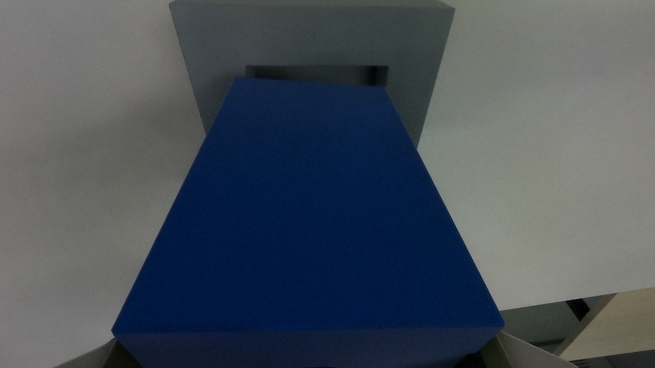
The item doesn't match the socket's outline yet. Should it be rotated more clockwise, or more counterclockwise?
It should be rotated more counterclockwise.
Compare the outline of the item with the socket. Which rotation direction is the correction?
Counterclockwise
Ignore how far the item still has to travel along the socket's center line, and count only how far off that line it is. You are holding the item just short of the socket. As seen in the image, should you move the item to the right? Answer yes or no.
Yes
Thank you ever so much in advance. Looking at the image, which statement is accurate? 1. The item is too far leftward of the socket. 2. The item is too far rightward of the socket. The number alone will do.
1
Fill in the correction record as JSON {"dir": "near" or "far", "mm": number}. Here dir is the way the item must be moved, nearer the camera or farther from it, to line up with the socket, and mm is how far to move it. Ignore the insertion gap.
{"dir": "far", "mm": 6.2}
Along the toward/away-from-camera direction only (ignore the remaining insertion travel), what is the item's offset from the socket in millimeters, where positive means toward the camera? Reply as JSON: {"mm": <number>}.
{"mm": 6.2}
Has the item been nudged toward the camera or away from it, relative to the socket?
Toward it
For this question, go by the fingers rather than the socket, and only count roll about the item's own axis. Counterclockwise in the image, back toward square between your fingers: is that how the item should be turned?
Yes
